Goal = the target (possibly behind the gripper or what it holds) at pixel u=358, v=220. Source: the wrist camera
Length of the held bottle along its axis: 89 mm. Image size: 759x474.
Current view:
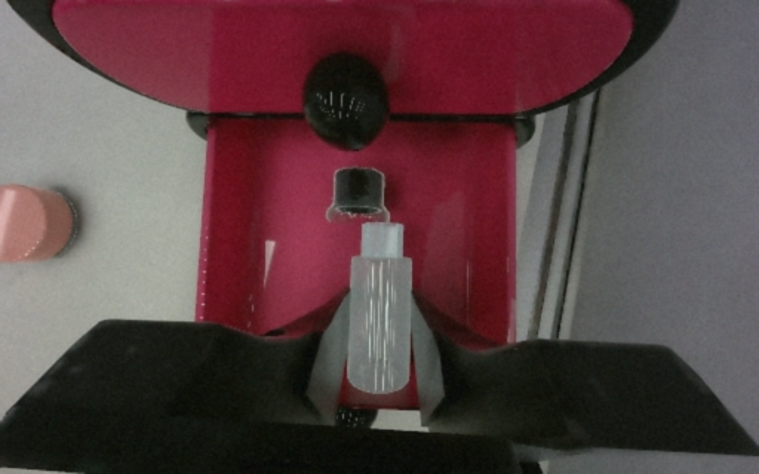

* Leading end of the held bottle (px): (382, 224)
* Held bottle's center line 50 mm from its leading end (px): (380, 309)
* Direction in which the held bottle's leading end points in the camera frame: [0.03, -1.00, 0.05]
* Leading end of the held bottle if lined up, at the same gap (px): (358, 224)
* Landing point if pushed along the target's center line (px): (382, 221)
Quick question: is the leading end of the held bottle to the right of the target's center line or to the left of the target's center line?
Right
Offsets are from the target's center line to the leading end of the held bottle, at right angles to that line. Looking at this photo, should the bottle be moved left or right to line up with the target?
It should be moved left.
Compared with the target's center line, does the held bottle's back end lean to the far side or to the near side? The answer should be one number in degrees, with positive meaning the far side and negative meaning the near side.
0
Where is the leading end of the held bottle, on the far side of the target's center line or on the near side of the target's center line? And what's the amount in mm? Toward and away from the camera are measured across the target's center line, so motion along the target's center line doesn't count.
Hard to tell from this view: probably between 13 mm to the near side and 15 mm to the far side. I'd look again from closer, or from another side.
